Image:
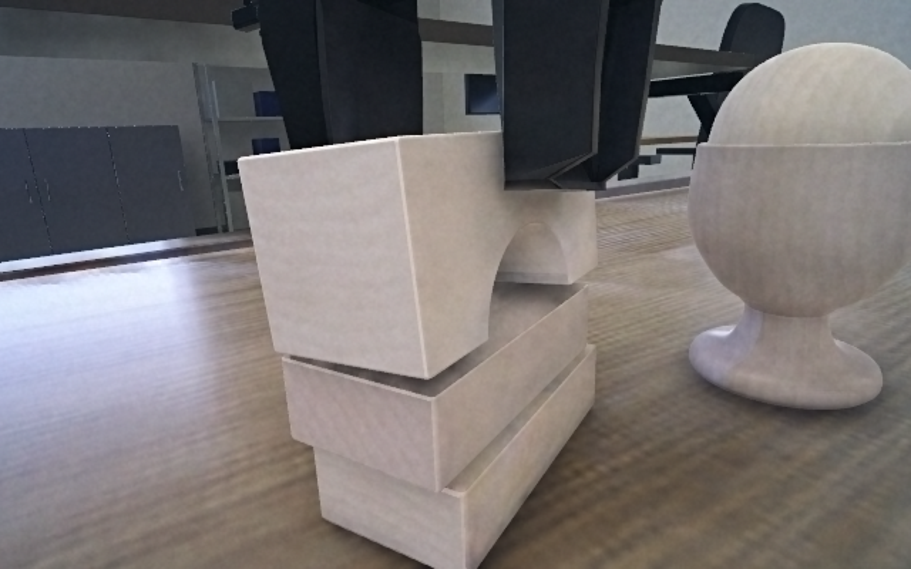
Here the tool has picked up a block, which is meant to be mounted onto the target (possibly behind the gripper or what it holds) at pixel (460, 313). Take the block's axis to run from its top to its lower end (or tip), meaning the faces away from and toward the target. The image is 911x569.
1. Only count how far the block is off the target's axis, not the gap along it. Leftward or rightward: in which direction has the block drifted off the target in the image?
Rightward

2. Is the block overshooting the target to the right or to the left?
right

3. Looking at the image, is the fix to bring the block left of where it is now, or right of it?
The fix is to bring it left.

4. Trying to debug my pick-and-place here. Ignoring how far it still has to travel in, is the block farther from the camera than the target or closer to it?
Closer

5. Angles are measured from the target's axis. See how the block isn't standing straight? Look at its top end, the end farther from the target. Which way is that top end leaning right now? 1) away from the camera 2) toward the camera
1

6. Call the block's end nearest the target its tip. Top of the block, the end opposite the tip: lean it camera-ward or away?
Camera-ward

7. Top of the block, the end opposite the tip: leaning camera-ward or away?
Away

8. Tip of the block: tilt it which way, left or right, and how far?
4° to the left
